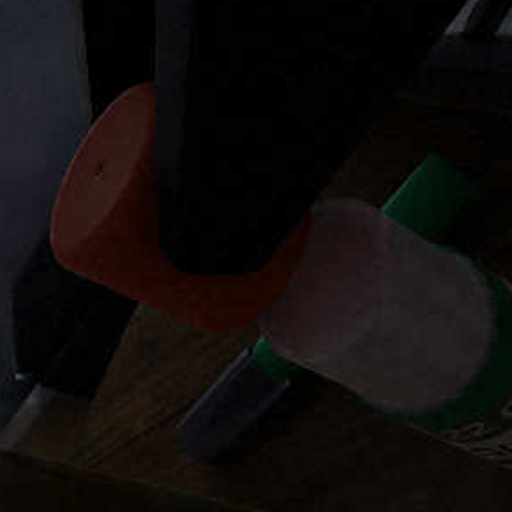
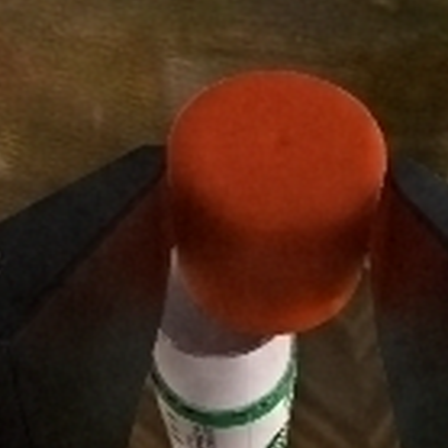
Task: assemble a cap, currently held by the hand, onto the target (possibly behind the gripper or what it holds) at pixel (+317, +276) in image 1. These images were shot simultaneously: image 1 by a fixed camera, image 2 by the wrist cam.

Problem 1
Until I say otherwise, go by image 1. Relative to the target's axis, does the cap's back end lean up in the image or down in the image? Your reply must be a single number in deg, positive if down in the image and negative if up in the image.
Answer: 0
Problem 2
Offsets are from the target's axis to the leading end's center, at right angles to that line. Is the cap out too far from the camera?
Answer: Yes
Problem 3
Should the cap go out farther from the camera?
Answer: No
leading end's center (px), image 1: (240, 243)
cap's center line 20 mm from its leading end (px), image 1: (120, 180)
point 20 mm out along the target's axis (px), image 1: (201, 213)
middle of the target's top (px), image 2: (217, 288)
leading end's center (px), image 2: (269, 253)
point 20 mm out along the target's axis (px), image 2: (213, 206)
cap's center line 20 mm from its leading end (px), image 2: (276, 158)
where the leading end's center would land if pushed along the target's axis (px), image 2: (268, 282)
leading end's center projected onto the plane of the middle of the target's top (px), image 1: (281, 265)
